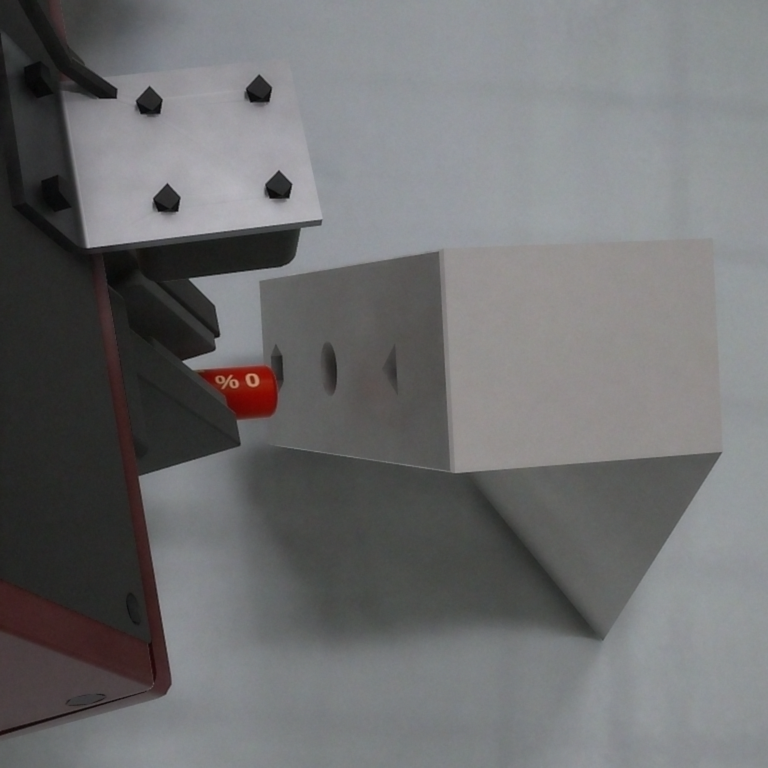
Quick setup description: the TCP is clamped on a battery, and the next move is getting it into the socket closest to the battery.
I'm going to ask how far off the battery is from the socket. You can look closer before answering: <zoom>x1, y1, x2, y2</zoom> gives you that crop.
<zoom>170, 270, 350, 450</zoom>
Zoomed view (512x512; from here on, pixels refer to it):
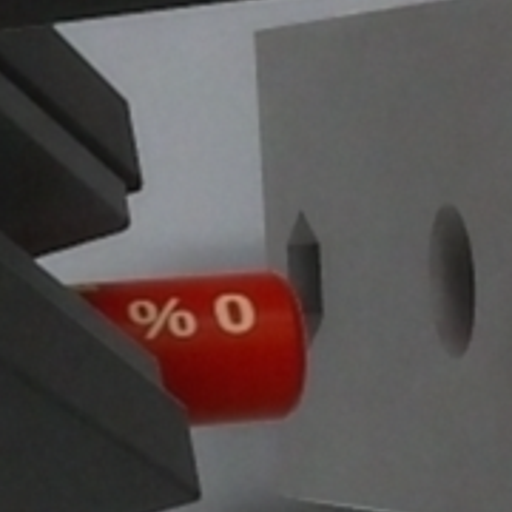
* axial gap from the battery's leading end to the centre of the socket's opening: 12.3 mm
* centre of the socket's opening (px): (451, 281)
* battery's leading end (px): (291, 344)
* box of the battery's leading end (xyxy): [268, 269, 313, 419]
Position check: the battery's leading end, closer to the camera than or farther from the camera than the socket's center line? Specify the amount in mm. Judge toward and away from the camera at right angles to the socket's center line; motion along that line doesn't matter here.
2.1 mm closer
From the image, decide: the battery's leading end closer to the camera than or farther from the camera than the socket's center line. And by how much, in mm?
2.1 mm closer
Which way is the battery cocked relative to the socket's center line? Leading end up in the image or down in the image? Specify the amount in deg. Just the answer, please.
1° up
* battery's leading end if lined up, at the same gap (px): (279, 291)
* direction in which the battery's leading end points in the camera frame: [0.94, -0.07, 0.34]
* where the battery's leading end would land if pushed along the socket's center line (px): (463, 333)
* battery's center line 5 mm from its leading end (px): (220, 349)
